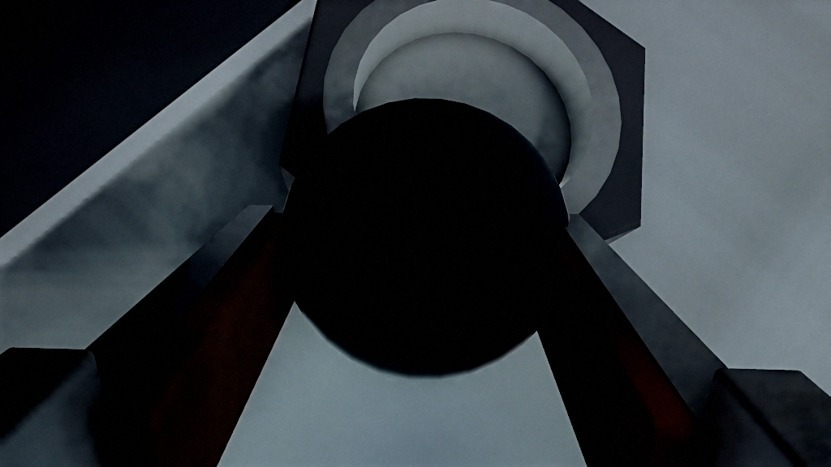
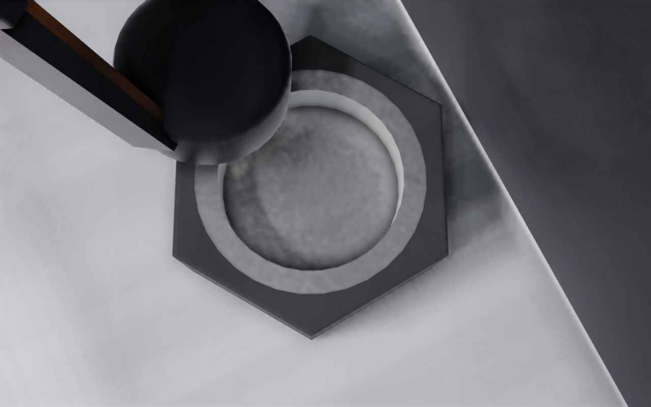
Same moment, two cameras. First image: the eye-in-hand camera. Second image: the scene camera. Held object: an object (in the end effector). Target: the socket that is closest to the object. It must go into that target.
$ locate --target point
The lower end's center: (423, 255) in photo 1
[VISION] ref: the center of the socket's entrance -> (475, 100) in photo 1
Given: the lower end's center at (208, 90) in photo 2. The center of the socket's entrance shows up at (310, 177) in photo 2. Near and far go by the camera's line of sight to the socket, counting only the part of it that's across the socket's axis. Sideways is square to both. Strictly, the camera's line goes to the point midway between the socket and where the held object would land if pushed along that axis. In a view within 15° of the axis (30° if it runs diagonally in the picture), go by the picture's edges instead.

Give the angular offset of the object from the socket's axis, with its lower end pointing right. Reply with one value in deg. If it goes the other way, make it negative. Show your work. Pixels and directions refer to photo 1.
Lower end at (423, 255)
20 mm back along its center line: (426, 219)
If it were straight, that would be at (440, 223)
The difference has a component of 14.2 px left
At about 7.0 px/mm, that's 14.2 / 7.0 = 2.0 mm
Its top leans asin(2.0 / 20) = 6° that way, so its lower end points right
=> 6
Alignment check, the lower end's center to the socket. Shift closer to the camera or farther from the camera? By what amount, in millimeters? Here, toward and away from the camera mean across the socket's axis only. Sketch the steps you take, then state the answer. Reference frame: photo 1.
Photo 1: lower end at (423, 255), socket at (475, 100)
Photo 2: lower end at (208, 90), socket at (310, 177)
Let g be the gap along the axis, d the offset away from photo 1's camera, and s the offset to the right in photo 1
s ≈ 2.8 mm
In photo 1 it looks -28.1 mm out along the axis: 0.53 g + 0.85 d - 0.02 s = -28.1
In photo 2 it looks 23.8 mm out along the axis: 0.26 g - 0.69 d - 0.68 s = 23.8
Solving: g = 4.3 mm, d = -35.6 mm
=> 35.6 mm farther
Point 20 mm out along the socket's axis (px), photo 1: (500, 40)
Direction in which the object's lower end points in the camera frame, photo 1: [0.00, 0.29, 0.96]
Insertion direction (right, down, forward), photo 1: [-0.10, 0.27, 0.96]
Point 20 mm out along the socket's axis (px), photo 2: (310, 156)
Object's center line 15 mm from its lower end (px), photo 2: (203, 62)
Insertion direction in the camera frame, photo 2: [-0.02, 0.22, 0.98]
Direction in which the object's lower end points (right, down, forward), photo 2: [-0.08, 0.30, 0.95]
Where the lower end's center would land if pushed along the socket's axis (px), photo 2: (210, 96)
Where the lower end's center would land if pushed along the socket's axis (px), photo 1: (421, 260)
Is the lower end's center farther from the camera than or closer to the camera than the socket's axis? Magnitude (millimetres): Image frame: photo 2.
28.9 mm farther
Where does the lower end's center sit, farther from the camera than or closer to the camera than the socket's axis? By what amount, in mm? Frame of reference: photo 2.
28.9 mm farther
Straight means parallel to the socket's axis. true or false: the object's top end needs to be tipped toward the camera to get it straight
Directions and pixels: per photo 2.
true
